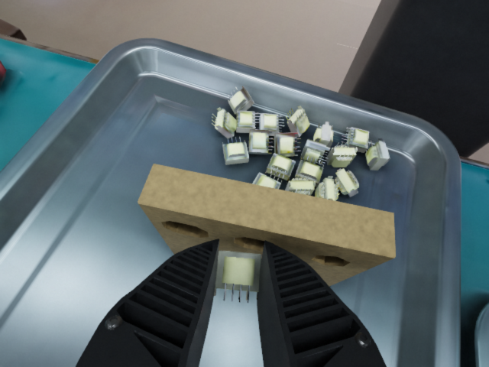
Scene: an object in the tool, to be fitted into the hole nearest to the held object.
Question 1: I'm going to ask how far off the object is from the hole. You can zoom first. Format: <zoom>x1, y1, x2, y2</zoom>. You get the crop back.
<zoom>180, 210, 330, 360</zoom>
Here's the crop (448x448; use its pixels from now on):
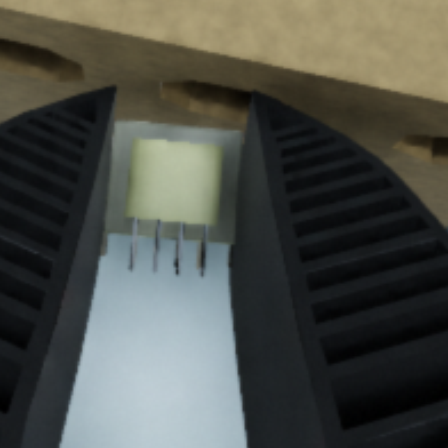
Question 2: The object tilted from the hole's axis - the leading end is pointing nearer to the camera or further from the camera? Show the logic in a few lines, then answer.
If it were straight, the object would be seen about 76° from end-on
It's seen about 87° from end-on
Its rear end leans 87 - 76 = 11° further from the camera, so its leading end points nearer to the camera
Answer: nearer
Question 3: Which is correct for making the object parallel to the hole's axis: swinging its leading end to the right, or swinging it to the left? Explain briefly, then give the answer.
Leading end at x=178, y=126
10 mm back along its center line: x=172, y=201
If it were straight, that would be at x=163, y=199
The difference has a component of 8.6 px to the right
At about 7.43 px/mm, that's 8.6 / 7.43 = 1.2 mm
Its rear end leans asin(1.2 / 10) = 7° that way, so its leading end points to the left
Answer: right
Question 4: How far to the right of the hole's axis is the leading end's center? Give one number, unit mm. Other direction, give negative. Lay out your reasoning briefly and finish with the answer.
Leading end at x=178, y=126, hole at x=229, y=104
Gap along the axis ≈ 5.3 mm
Pushed straight in, it lands at x=186, y=89
Its miss has a component of 44.6 px to the left
Scale that way ≈ 6.99 px/mm
Offset = 44.6 / 6.99 = 6.4 mm
Answer: -6.4
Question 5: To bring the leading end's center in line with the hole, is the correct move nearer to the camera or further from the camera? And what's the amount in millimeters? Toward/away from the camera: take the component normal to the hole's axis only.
further, 3.0 mm
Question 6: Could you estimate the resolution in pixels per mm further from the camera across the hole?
1.9
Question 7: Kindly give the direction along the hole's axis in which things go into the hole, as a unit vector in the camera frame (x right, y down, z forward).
[0.20, -0.87, 0.46]
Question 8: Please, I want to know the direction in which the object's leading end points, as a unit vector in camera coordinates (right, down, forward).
[0.09, -0.95, 0.29]
